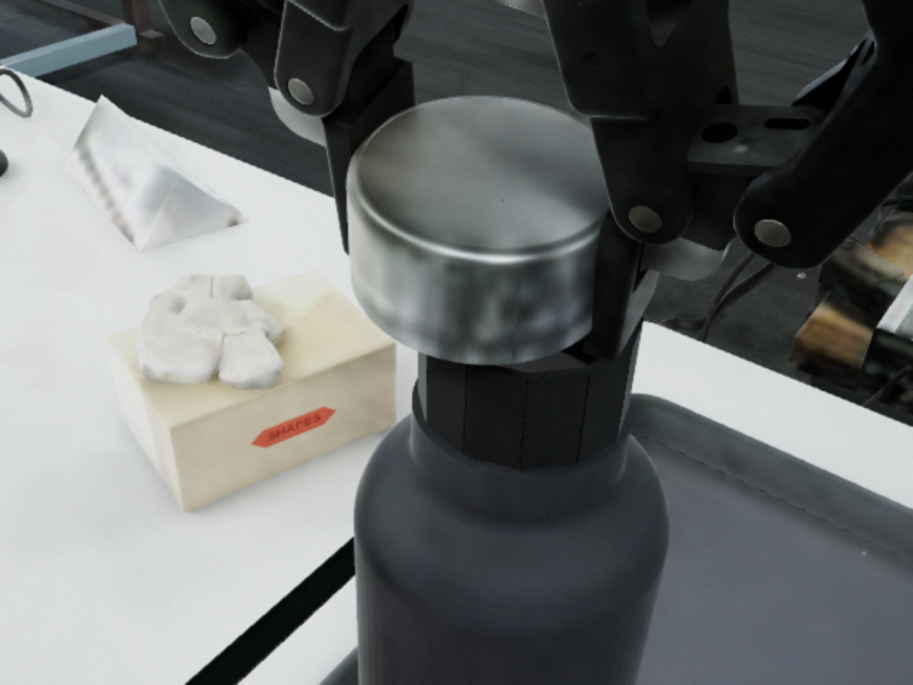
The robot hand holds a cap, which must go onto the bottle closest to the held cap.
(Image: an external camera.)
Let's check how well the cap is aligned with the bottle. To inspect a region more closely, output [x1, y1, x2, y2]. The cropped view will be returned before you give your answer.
[270, 30, 780, 540]
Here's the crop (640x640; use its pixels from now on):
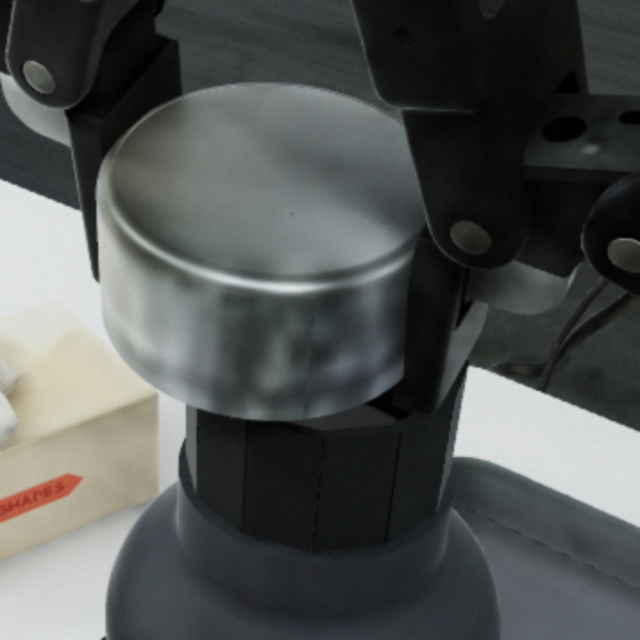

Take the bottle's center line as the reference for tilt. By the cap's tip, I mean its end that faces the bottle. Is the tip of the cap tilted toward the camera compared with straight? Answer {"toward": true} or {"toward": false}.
{"toward": false}

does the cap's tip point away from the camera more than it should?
yes

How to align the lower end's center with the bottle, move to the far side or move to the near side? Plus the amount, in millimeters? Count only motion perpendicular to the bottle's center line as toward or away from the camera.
1 mm to the far side

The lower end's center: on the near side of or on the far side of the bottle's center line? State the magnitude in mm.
1 mm to the near side
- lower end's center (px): (266, 303)
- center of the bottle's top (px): (327, 351)
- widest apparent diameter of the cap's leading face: 330 px
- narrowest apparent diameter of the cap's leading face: 217 px
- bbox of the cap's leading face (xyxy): [100, 203, 430, 422]
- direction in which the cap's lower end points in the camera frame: [-0.04, 0.70, 0.71]
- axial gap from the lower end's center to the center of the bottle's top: 9 mm
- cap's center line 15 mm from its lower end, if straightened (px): (270, 214)
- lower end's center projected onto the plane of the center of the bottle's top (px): (263, 351)
